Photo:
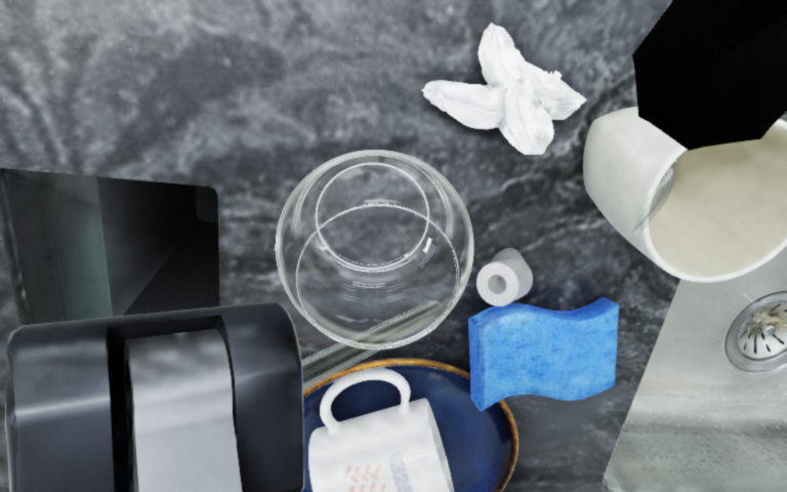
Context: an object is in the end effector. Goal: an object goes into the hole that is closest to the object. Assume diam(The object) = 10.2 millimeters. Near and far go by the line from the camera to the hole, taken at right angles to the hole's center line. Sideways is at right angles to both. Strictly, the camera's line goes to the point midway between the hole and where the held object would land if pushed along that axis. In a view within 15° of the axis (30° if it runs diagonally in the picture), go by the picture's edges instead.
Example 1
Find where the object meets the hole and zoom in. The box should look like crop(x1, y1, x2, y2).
crop(380, 180, 560, 360)
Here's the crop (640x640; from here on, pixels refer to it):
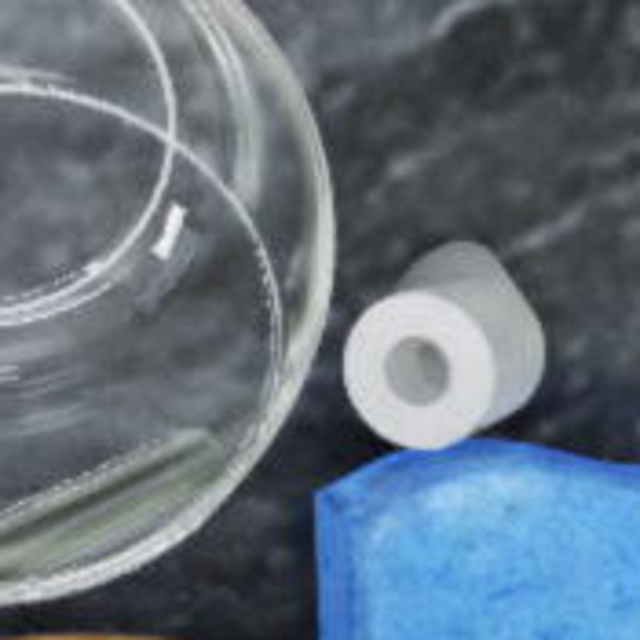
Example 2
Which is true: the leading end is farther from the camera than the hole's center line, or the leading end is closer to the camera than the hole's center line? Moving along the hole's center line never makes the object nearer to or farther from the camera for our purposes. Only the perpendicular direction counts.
closer
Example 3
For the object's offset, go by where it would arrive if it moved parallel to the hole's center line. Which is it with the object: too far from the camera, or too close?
Too close to the camera, 1.8 mm.
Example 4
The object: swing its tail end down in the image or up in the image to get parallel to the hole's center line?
up
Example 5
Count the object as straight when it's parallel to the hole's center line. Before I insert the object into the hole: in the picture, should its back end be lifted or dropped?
Lifted
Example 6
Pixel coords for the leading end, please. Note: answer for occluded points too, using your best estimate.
[198, 460]
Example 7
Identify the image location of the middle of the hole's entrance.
[417, 371]
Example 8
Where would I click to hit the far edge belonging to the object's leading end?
[170, 471]
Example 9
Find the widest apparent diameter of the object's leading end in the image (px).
69
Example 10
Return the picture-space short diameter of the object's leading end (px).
59
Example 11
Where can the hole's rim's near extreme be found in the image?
[447, 358]
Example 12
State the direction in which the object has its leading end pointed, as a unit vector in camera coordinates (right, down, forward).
[0.52, -0.12, 0.85]
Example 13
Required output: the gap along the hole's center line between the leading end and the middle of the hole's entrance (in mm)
94.4
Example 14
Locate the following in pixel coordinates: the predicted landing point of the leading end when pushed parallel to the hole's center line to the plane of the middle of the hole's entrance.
[424, 366]
